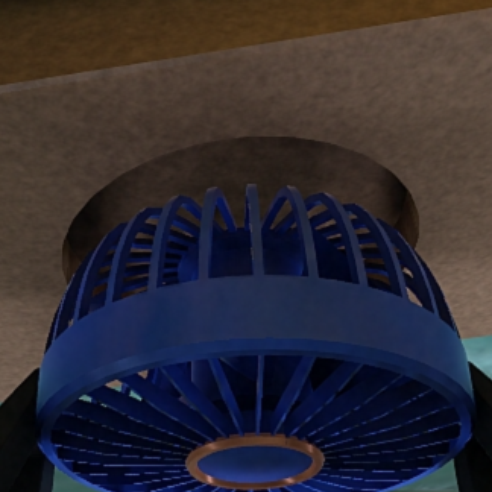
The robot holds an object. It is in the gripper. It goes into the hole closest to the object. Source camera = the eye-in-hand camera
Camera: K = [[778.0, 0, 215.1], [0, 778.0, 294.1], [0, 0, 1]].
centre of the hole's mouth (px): [241, 261]
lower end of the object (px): [246, 264]
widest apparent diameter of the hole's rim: 359 px
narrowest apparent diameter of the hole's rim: 207 px
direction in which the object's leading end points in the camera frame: [-0.01, -0.84, 0.54]
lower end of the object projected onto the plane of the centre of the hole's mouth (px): [244, 249]
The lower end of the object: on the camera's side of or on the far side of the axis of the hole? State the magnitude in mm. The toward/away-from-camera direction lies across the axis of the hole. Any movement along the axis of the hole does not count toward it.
camera's side, 5 mm
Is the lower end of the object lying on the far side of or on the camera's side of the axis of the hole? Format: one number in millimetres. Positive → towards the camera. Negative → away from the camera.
+5
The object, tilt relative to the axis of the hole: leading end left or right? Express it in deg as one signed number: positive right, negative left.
+5
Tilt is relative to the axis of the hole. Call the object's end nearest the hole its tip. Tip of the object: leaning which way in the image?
Right
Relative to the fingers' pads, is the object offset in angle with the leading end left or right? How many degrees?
0°
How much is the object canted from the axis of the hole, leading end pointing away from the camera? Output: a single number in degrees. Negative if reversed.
+1
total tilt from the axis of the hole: 5°
